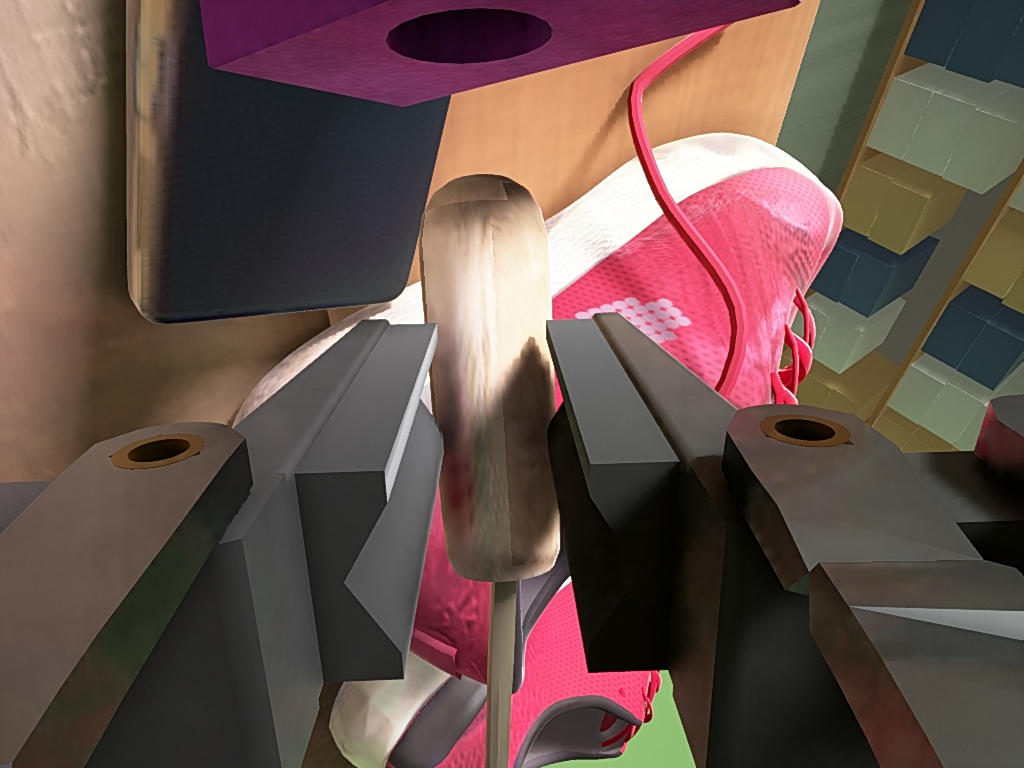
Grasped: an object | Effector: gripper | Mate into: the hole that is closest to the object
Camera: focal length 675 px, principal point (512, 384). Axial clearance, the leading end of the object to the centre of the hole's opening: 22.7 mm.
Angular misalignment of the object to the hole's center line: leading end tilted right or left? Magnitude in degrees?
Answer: 0°
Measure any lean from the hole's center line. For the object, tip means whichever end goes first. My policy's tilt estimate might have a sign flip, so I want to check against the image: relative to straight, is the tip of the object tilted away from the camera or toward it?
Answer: The tip is tilted away from the camera.
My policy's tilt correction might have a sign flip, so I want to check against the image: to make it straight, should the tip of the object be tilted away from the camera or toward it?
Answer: The tip should be tilted toward the camera.
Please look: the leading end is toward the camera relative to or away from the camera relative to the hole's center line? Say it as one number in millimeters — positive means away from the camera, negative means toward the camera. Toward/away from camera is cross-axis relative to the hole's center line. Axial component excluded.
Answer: -0.5
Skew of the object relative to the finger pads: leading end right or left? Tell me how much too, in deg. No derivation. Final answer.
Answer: 2° left
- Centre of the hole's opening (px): (469, 39)
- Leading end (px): (479, 179)
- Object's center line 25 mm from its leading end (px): (488, 324)
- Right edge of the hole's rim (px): (552, 34)
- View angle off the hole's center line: 73°
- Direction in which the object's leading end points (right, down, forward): [-0.06, -1.00, -0.03]
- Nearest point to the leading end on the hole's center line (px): (479, 179)
